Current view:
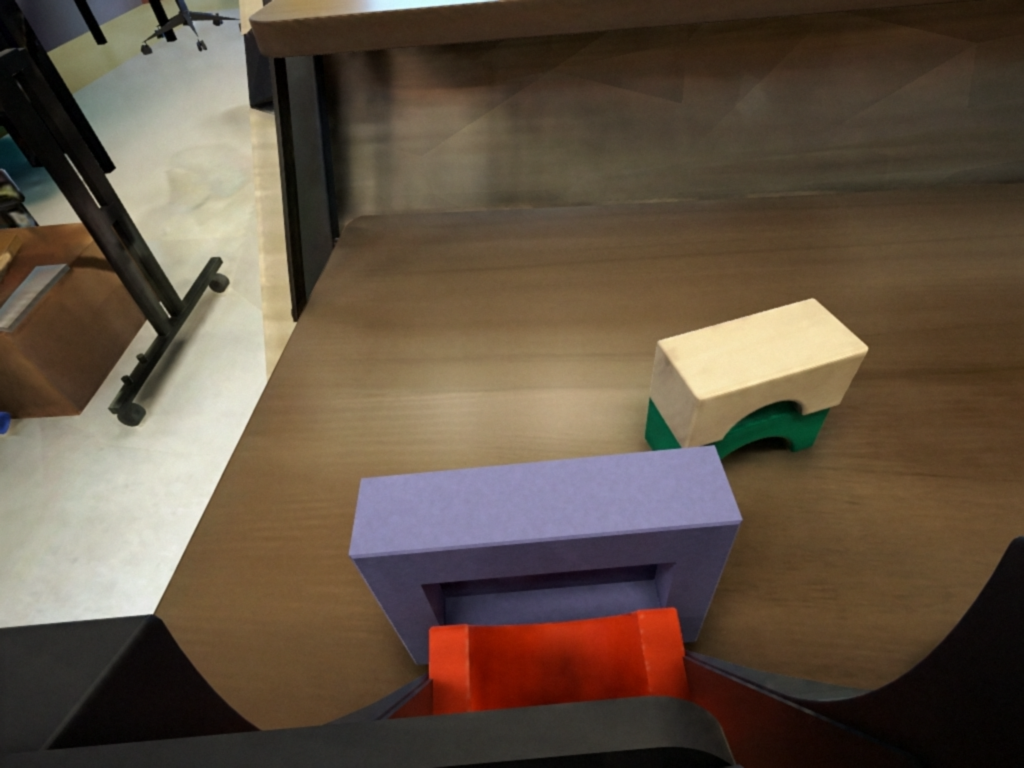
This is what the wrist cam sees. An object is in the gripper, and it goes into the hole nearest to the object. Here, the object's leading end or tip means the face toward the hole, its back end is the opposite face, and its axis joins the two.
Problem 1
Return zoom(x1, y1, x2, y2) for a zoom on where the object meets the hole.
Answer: zoom(280, 338, 710, 768)
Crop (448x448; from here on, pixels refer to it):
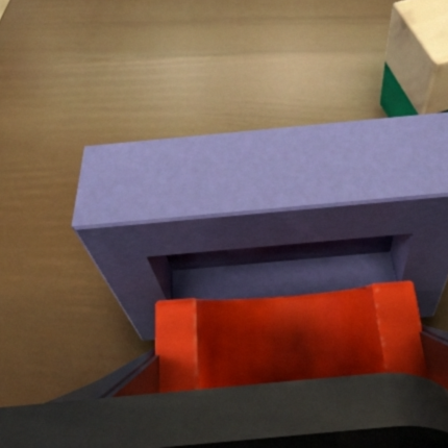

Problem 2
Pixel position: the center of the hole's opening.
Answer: [281, 274]

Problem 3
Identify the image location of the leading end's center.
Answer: [283, 294]

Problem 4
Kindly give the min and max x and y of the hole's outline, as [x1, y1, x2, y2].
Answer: [146, 233, 413, 309]

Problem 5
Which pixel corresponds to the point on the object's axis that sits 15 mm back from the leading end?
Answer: [289, 362]

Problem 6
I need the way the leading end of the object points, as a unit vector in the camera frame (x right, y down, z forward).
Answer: [-0.06, -0.89, 0.46]

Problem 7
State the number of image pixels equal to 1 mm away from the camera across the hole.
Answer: 1.6

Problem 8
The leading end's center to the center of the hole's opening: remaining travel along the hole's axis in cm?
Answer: 0.60 cm

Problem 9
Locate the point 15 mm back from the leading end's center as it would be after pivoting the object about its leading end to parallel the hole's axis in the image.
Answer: [289, 359]

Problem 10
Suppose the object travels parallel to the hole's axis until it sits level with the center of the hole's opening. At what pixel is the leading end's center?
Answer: [280, 271]

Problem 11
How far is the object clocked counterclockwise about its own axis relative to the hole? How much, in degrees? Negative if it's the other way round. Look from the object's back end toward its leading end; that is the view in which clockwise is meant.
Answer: -1

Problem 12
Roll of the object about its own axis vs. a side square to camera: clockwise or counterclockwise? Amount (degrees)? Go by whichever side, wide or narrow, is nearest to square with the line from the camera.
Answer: clockwise, 1°

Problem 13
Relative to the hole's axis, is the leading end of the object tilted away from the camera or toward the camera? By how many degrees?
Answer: toward, 17°

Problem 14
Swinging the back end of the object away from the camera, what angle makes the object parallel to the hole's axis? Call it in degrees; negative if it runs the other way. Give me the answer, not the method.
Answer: -17
